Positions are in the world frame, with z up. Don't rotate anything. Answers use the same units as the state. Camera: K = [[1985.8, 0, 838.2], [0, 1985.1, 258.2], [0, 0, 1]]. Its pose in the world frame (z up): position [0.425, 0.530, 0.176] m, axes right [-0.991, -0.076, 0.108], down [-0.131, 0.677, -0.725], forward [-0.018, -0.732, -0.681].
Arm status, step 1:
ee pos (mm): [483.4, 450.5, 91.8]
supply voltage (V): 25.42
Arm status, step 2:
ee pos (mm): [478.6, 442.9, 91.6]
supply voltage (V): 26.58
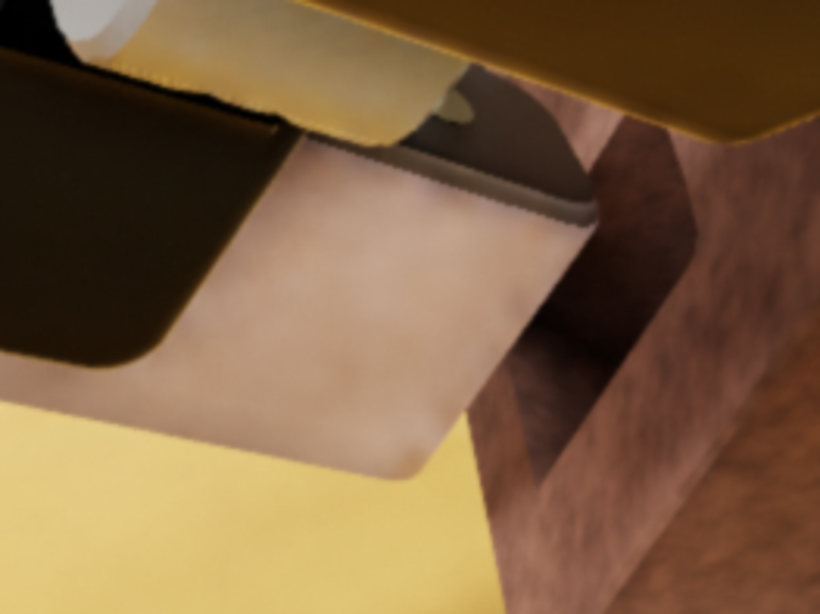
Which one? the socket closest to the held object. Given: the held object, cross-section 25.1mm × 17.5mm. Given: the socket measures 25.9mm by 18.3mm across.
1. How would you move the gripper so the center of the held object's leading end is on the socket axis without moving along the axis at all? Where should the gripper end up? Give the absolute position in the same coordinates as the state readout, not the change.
[477.6, 442.4, 93.8]
